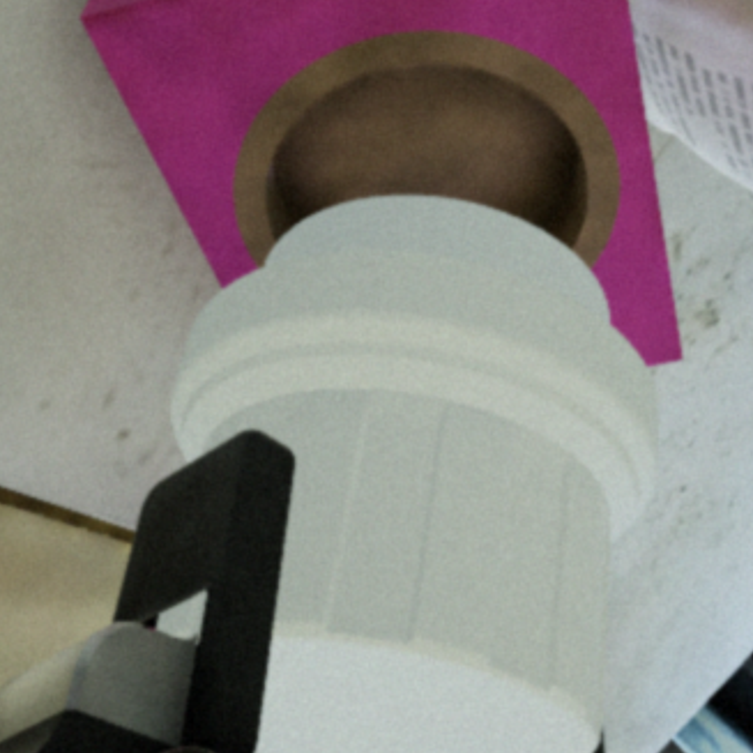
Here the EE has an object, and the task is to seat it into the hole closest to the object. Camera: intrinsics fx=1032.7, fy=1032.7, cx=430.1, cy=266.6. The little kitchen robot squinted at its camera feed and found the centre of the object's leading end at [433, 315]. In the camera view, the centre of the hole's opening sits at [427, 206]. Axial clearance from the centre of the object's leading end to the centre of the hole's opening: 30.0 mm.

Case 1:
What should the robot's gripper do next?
Tilt the object's rear end 10 degrees right and 10 degrees toward the camera, pivoting on its leading end. Then push it straight in.
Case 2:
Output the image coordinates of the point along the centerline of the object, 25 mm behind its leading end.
[411, 447]
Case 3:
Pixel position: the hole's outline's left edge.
[266, 213]
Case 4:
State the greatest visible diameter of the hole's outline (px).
323 px
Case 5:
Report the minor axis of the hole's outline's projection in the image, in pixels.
261 px
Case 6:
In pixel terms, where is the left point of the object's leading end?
[263, 300]
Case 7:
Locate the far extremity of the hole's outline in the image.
[432, 324]
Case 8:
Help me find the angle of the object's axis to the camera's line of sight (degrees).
53 degrees
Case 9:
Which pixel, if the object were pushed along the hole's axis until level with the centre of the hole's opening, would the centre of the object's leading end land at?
[428, 208]
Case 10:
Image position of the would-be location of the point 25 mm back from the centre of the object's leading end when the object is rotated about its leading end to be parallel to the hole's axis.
[438, 430]
